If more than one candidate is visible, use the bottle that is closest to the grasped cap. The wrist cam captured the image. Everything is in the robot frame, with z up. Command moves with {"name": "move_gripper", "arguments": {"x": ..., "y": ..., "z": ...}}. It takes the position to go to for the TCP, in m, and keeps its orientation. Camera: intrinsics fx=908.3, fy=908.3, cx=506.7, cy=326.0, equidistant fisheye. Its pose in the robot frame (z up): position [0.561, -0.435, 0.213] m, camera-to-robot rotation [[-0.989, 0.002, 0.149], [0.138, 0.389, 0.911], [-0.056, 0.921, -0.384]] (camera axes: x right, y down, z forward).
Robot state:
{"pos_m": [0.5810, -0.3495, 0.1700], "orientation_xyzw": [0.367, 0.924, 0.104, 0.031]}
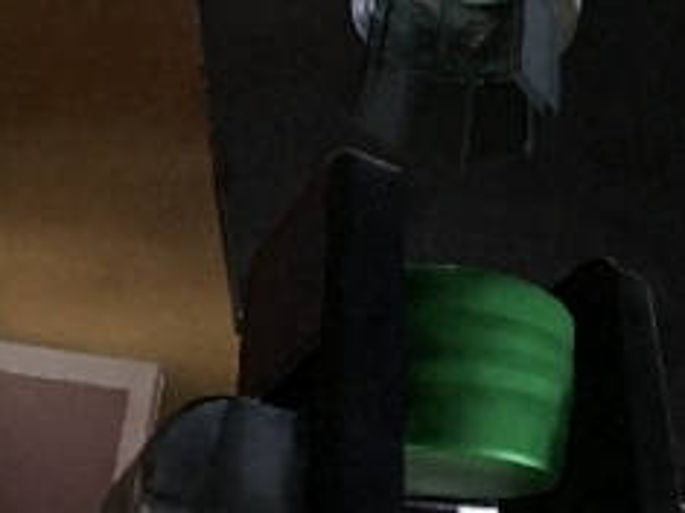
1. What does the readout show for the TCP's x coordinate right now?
0.5810
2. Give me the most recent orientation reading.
[0.367, 0.924, 0.104, 0.031]
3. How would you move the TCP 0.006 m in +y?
{"name": "move_gripper", "arguments": {"x": 0.5810, "y": -0.3435, "z": 0.1700}}
